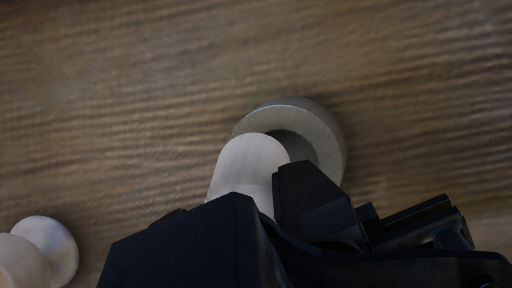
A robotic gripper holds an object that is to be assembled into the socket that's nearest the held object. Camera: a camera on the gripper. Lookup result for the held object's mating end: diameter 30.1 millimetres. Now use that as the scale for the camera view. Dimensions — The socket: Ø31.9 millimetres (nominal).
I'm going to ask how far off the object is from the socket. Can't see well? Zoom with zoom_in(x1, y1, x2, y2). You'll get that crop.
zoom_in(190, 80, 360, 250)
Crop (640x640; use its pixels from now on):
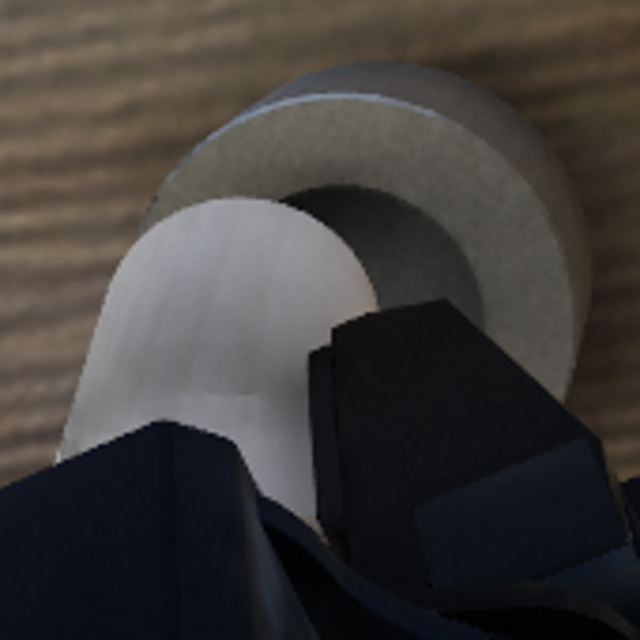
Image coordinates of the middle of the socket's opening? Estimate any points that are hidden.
(345,322)
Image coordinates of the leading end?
(240,334)
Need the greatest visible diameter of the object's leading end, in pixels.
280 px
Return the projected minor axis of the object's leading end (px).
268 px
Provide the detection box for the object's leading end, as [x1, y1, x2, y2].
[101, 198, 379, 466]
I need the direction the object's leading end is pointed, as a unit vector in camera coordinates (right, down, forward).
[0.01, -0.23, 0.97]
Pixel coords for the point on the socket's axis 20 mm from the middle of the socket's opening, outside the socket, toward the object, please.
(314,368)
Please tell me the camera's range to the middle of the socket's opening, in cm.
25.0 cm
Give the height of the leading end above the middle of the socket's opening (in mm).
17.0 mm
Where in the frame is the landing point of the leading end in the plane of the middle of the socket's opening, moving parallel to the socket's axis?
(271,298)
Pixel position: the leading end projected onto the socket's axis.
(319,360)
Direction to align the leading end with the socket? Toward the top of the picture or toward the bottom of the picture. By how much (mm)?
Down, 2.4 mm
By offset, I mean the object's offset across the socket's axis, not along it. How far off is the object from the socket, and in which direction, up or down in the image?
2.4 mm up
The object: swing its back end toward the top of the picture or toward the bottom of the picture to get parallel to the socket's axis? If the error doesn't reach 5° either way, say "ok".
ok
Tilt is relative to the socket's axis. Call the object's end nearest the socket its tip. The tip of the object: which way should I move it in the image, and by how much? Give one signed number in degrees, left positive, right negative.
-11°
